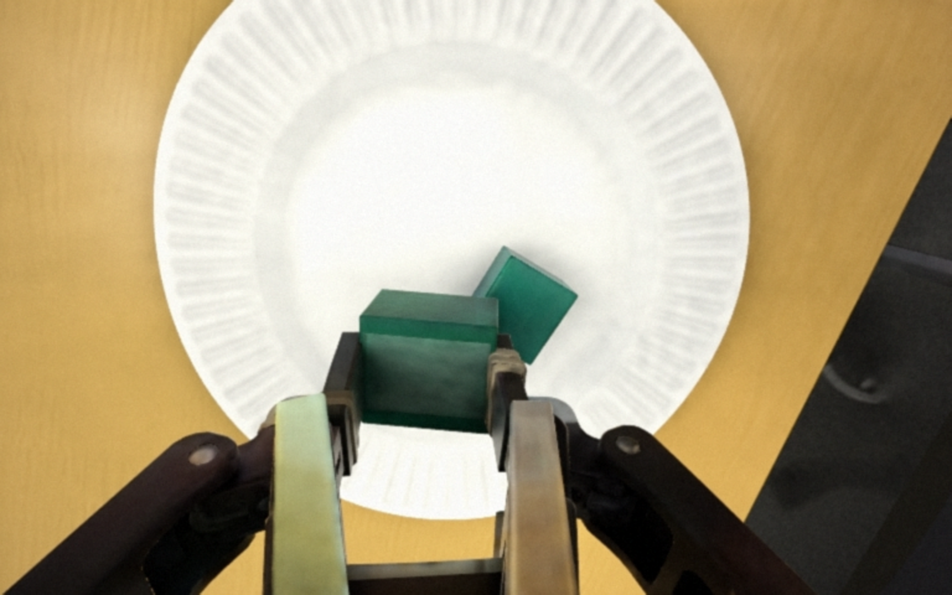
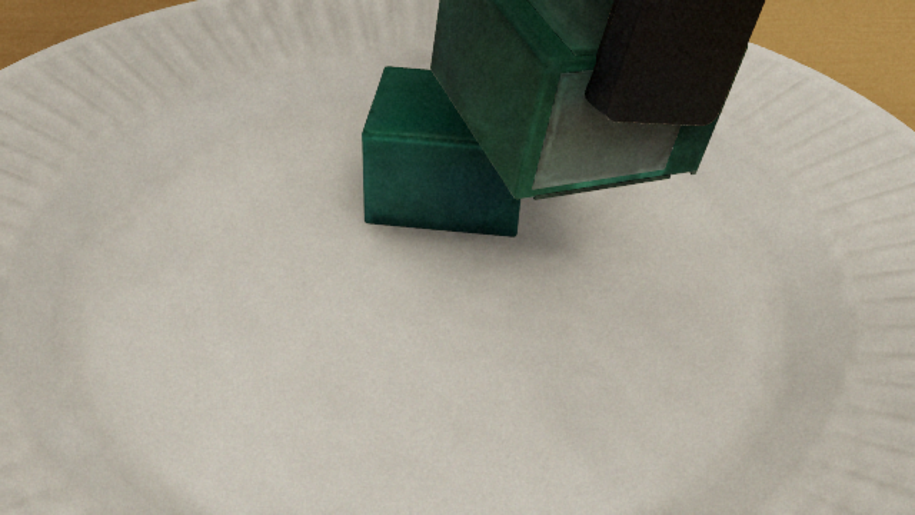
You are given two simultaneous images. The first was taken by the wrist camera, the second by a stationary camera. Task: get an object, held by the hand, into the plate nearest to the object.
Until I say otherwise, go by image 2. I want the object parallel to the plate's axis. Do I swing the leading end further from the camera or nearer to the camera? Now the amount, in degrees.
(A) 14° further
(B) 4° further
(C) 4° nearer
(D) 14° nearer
C
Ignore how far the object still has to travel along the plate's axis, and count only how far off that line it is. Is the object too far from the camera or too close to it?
Too far from the camera, by 6.4 mm.
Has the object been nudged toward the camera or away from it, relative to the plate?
Away from it
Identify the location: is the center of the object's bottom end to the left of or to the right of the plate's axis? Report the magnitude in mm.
22.2 mm right
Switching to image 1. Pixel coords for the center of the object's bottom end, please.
(437, 341)
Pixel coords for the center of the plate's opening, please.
(452, 266)
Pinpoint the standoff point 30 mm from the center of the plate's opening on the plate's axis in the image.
(453, 285)
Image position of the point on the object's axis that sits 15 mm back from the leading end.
(431, 360)
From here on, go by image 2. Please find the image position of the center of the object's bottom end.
(557, 123)
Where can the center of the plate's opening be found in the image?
(433, 235)
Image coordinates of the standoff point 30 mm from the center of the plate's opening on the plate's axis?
(438, 101)
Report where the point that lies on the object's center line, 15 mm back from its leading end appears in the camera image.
(576, 53)
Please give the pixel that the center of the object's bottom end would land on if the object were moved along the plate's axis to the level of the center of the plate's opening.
(544, 225)
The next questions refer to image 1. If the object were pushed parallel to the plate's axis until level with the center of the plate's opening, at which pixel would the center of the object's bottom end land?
(438, 319)
